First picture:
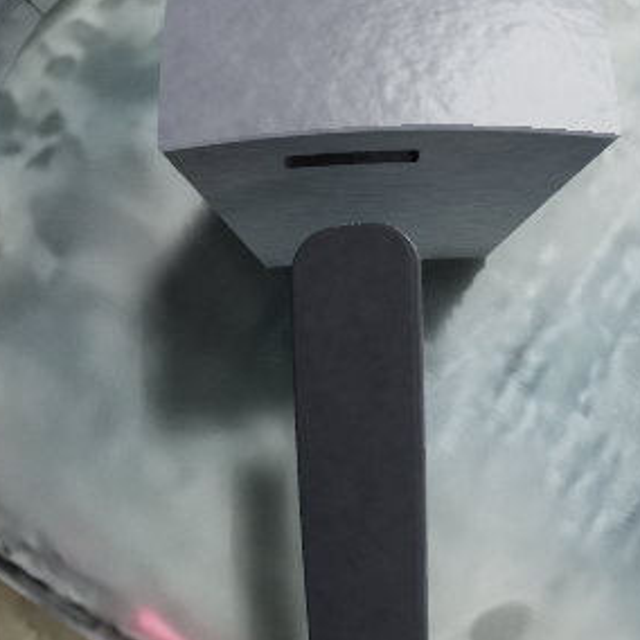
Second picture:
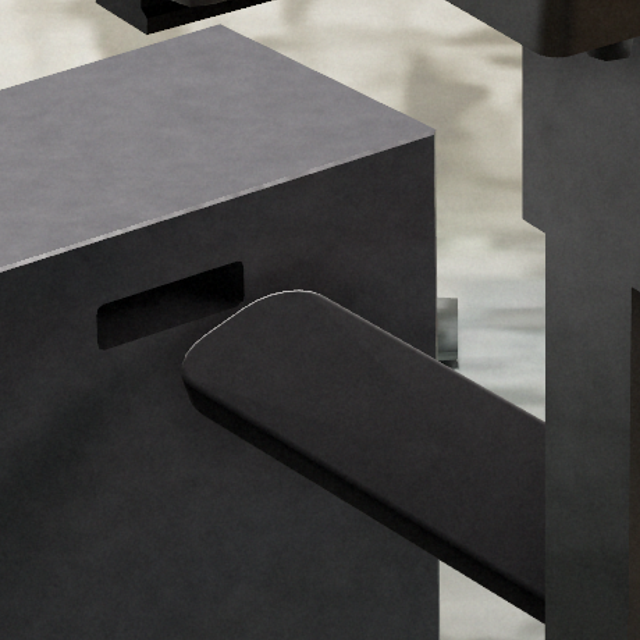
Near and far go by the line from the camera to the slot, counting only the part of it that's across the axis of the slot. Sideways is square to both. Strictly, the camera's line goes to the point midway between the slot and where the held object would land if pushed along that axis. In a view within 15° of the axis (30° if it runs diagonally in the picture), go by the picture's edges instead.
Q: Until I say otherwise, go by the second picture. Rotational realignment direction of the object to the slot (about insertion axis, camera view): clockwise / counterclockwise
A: clockwise
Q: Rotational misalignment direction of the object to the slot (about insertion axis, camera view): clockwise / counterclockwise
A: counterclockwise
